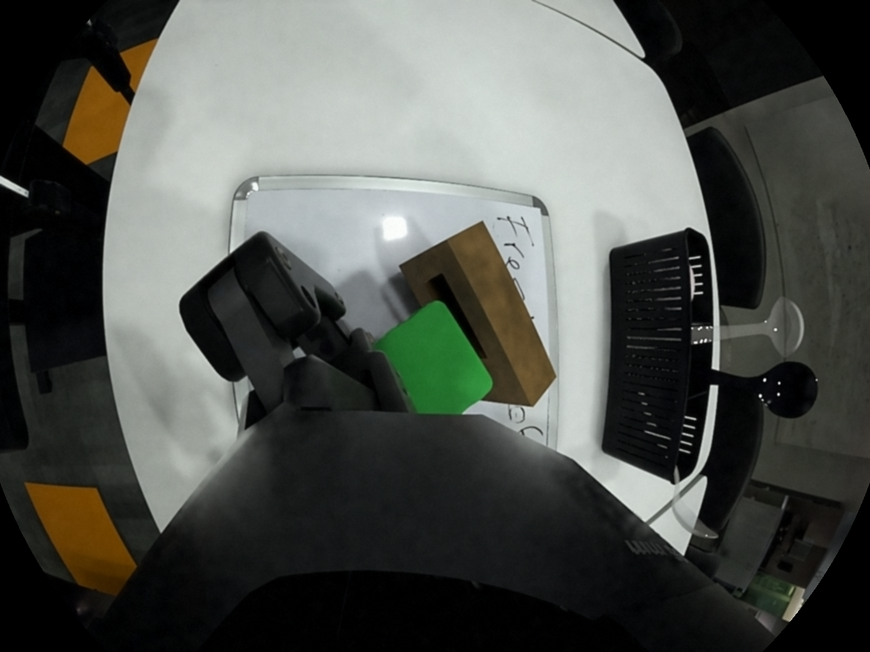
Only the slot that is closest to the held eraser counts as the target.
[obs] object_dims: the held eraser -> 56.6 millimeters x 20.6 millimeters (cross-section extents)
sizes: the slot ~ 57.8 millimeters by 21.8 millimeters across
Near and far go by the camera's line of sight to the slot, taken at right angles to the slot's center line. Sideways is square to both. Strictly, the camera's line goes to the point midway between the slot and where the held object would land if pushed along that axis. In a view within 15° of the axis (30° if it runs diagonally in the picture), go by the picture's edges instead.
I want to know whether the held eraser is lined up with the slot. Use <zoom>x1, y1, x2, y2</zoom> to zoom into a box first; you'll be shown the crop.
<zoom>400, 230, 600, 430</zoom>
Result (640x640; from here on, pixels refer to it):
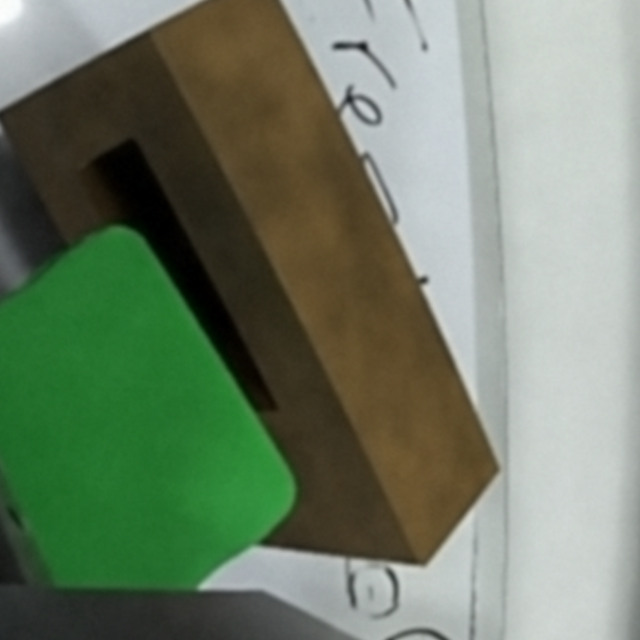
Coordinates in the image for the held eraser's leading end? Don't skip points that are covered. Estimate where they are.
[200, 357]
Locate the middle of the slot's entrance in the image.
[174, 285]
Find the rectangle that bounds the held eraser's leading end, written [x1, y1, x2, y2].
[100, 223, 304, 488]
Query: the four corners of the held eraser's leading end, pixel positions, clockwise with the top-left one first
[100, 232], [138, 223], [304, 488], [252, 470]
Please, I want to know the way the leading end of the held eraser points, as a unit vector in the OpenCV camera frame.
[0.79, -0.56, 0.24]
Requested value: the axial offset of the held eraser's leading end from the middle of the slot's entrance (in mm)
15.8
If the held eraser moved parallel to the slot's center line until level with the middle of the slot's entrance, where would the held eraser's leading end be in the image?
[258, 307]
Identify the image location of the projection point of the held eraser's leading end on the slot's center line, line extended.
[116, 330]
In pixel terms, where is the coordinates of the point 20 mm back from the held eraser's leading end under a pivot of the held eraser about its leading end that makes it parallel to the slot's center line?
[117, 427]
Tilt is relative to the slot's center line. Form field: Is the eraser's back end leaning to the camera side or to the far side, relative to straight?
The back end leans 16.7° to the far side.
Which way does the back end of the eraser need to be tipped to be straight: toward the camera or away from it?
The back end needs to be tipped toward the camera.
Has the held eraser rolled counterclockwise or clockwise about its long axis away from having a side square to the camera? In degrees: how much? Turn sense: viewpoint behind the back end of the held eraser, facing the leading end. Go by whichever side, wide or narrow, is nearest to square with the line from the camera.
15.4° clockwise
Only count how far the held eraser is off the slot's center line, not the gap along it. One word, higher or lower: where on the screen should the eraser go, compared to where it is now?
higher
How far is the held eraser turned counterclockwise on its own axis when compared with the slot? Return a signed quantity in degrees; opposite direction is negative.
4.2
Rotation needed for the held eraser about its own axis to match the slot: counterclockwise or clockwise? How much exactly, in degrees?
4.2° clockwise
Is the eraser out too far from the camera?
No
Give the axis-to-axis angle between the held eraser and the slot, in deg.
16.9
